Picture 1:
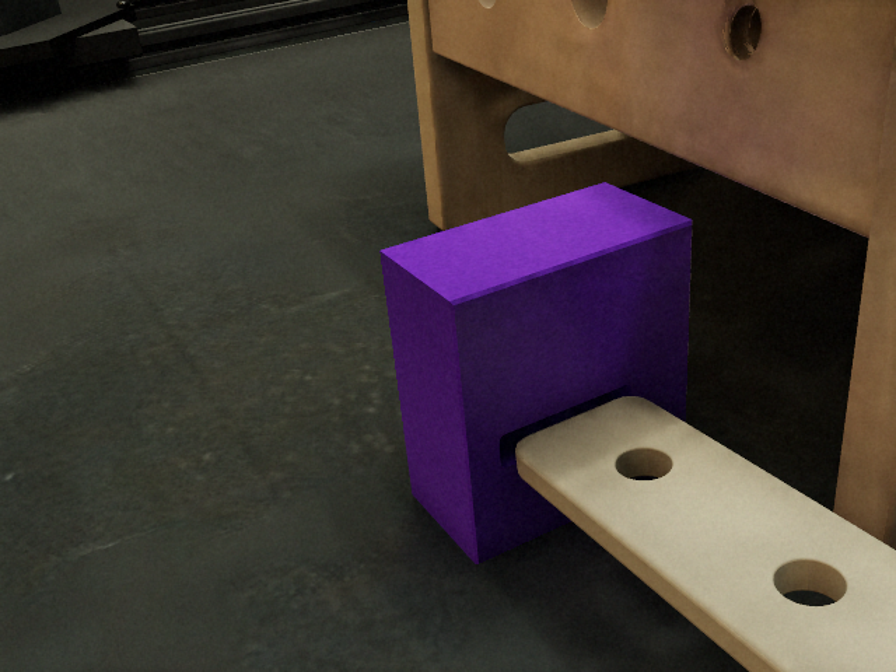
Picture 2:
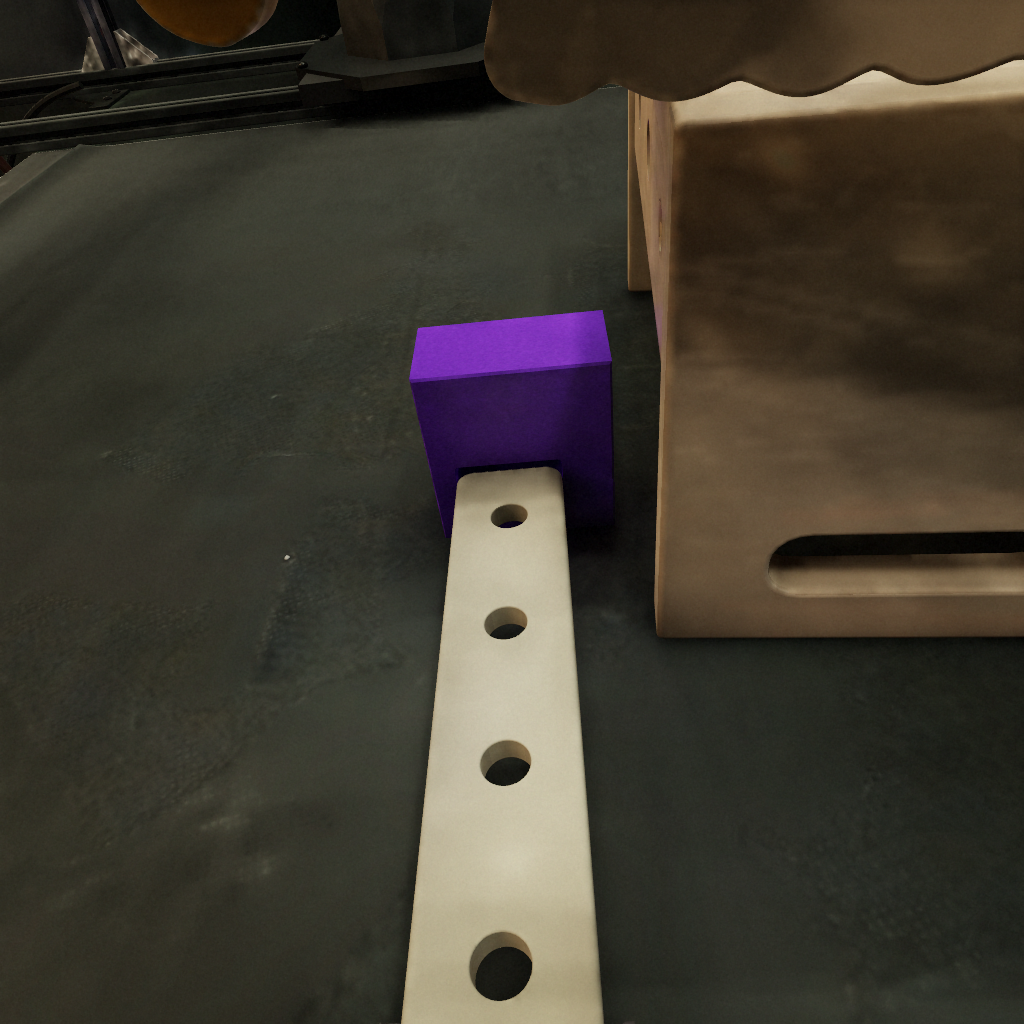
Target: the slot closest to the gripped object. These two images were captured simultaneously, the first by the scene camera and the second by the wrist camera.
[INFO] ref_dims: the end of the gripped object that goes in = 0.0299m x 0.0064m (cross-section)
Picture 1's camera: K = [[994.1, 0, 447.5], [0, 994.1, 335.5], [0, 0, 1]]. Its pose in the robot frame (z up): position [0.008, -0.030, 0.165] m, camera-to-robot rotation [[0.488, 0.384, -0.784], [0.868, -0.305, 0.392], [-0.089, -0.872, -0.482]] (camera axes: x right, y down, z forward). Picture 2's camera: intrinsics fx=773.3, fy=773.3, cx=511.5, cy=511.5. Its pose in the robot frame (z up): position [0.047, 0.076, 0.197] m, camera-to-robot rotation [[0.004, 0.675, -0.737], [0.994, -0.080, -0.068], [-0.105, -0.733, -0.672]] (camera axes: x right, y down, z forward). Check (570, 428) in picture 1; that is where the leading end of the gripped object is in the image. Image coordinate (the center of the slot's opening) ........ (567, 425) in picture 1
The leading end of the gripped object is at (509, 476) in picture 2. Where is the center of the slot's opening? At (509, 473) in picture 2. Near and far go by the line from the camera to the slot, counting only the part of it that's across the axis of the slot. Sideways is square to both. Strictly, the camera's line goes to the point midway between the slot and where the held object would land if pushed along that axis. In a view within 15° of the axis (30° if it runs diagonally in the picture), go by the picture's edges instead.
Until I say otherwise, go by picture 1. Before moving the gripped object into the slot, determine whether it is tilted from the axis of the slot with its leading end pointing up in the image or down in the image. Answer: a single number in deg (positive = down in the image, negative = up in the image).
+2
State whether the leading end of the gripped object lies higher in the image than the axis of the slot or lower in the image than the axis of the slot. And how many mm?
0 mm
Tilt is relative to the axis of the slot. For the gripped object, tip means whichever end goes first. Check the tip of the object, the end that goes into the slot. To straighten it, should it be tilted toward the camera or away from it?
Toward the camera
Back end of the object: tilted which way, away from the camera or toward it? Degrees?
Toward the camera, 2°
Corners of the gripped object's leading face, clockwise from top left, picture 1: (510, 439), (625, 390), (626, 418), (514, 468)
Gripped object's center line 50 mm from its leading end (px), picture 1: (761, 565)
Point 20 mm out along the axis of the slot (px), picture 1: (633, 476)
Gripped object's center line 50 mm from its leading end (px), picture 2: (507, 602)
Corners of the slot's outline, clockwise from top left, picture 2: (453, 468), (561, 458), (563, 479), (457, 487)
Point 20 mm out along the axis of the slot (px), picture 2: (509, 521)
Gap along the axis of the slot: 1 mm
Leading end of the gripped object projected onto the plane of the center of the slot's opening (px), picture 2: (509, 474)
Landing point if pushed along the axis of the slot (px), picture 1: (567, 426)
